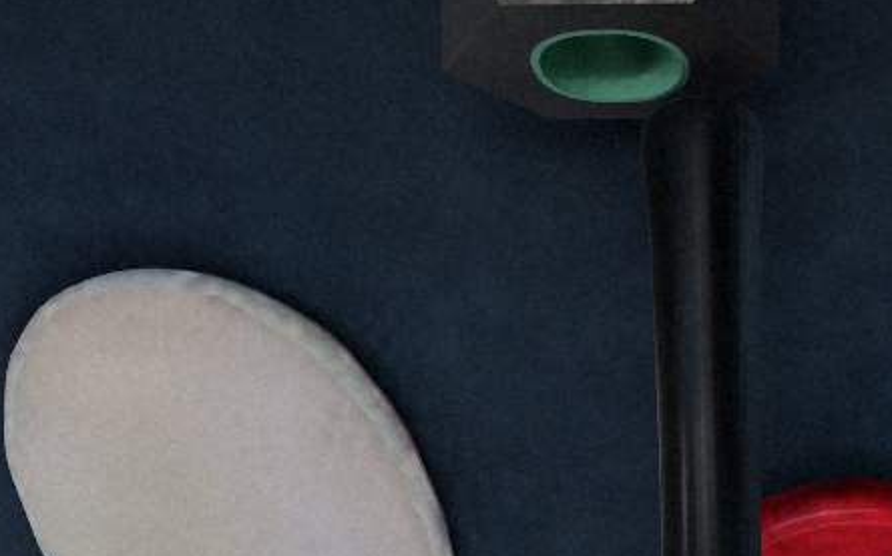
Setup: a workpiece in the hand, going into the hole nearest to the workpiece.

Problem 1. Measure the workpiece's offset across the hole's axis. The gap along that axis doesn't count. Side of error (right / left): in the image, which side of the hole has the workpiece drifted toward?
Right
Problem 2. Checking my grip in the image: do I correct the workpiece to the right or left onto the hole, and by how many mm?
Left, 14 mm
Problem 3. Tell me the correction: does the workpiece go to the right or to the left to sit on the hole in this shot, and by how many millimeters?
To the left, 14 millimeters
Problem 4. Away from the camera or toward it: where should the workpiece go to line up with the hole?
Toward it
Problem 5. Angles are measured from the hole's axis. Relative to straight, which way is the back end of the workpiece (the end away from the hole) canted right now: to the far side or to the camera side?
Far side
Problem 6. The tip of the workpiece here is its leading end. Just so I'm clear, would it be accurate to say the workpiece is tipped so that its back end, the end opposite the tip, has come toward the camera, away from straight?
No
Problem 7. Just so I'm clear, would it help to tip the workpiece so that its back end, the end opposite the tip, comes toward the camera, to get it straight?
Yes
